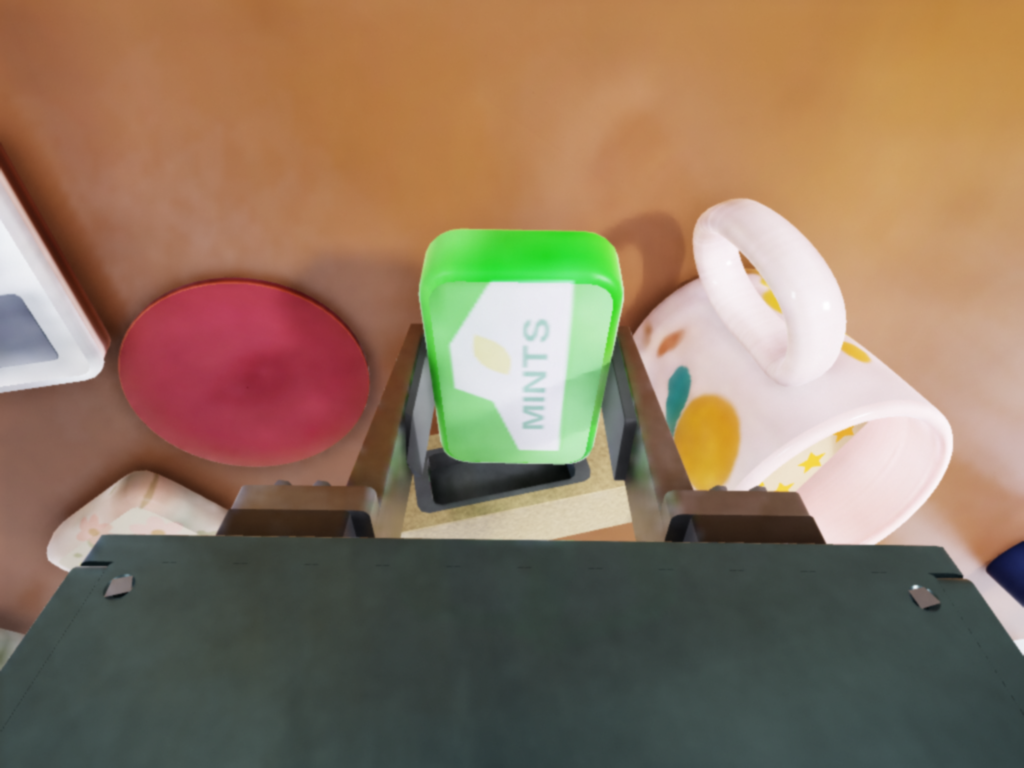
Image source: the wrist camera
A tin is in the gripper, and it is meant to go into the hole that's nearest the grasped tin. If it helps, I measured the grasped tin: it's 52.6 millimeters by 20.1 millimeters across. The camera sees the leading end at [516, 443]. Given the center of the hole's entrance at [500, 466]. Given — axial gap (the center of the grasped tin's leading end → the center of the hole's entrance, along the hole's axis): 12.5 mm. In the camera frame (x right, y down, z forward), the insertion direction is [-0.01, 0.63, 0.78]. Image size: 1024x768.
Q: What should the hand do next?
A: Swing the tin's back end 2° nearer to the camera, pivoting on its leading end. Roll it 14° anticlockwise, as seen from its back end. Move the tin 6.0 mm to the left and 2.2 mm nearer to the camera. Then push it straight in.

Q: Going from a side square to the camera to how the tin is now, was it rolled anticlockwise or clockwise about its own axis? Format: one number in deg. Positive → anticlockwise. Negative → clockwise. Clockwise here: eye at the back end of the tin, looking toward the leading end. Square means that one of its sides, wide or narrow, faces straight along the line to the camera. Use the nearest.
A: 1

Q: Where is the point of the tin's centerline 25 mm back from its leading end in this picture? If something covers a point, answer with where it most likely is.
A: [518, 400]

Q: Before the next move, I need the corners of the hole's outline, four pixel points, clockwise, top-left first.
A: [425, 455], [561, 429], [577, 477], [433, 506]

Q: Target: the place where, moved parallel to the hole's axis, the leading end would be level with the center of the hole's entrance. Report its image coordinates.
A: [516, 461]
